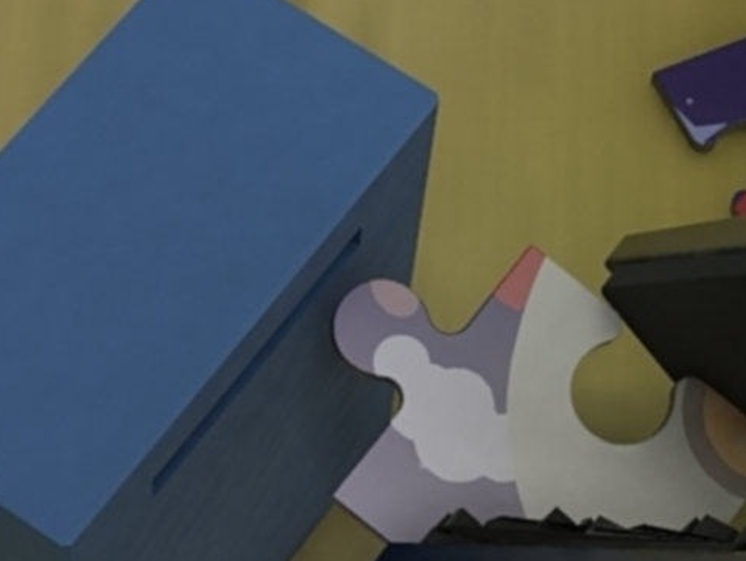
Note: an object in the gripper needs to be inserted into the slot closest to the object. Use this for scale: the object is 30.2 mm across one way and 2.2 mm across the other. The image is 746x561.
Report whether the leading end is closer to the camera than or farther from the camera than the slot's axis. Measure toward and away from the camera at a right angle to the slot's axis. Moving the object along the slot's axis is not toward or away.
farther
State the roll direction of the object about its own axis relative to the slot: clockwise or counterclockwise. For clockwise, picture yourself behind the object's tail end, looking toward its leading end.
counterclockwise
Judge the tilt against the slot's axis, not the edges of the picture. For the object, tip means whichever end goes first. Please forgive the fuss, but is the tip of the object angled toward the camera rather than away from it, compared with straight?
Yes
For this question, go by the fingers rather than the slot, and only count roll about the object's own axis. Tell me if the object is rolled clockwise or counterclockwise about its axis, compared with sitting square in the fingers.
counterclockwise
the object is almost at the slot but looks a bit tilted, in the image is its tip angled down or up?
its tip is angled up.
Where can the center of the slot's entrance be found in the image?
(259, 359)
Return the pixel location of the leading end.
(341, 298)
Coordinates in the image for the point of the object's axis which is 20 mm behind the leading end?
(511, 434)
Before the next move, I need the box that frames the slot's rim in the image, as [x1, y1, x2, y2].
[152, 225, 362, 499]
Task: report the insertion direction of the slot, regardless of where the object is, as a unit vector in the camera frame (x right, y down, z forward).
[-0.82, -0.52, 0.23]
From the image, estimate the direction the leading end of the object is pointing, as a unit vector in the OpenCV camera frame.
[-0.78, -0.62, 0.02]
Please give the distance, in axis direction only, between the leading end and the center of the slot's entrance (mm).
1.3
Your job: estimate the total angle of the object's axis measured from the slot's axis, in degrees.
13.7
